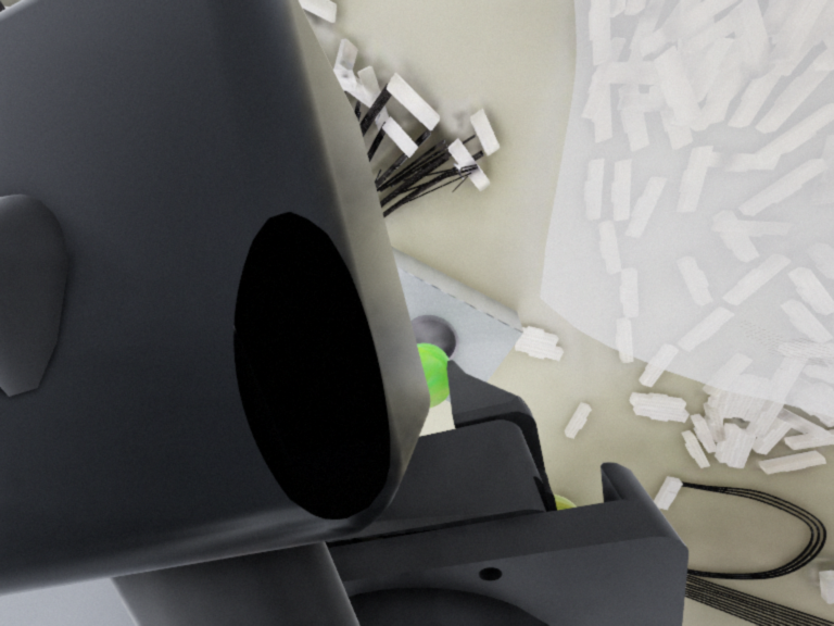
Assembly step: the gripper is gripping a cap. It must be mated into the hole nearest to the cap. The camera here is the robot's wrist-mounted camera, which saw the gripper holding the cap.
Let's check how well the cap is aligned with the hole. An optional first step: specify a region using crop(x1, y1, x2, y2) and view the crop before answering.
crop(380, 300, 490, 410)
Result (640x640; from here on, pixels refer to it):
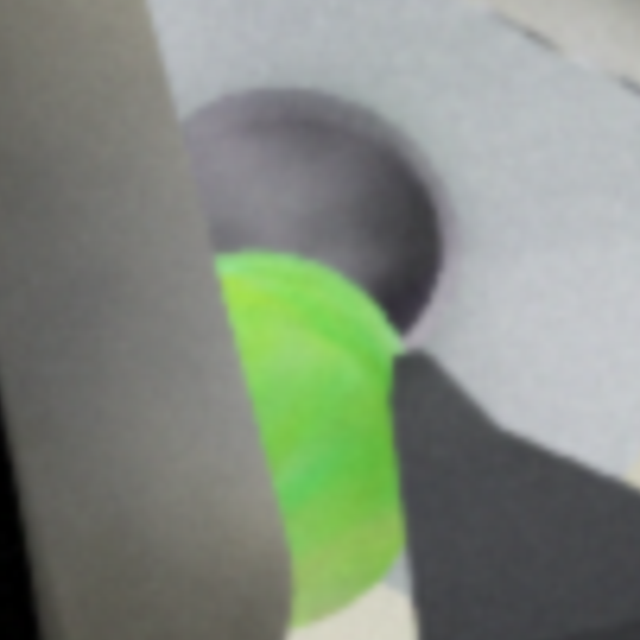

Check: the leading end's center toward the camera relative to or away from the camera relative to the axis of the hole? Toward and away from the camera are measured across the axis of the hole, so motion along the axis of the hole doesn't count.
Away

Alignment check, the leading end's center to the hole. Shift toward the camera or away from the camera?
Toward

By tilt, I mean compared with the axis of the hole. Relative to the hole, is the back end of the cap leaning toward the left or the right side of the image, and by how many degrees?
Toward the right side, 5 degrees

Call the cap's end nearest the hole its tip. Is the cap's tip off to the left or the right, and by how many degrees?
The left, 5°

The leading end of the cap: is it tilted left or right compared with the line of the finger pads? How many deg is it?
Unclear from this view: somewhere between 5° left and 26° right. I'd look again from closer, or from another side.

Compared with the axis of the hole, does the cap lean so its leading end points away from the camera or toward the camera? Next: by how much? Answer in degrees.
Away, 10°

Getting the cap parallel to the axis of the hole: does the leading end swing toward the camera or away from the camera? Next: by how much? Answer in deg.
Toward, 10°
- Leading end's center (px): [258, 393]
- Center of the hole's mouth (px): [292, 242]
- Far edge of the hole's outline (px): [253, 362]
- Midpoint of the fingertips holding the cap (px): [262, 448]
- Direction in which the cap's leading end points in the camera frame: [0.07, -0.24, 0.97]
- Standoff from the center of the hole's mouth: 17 mm
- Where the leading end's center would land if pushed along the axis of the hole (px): [287, 306]
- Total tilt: 11°
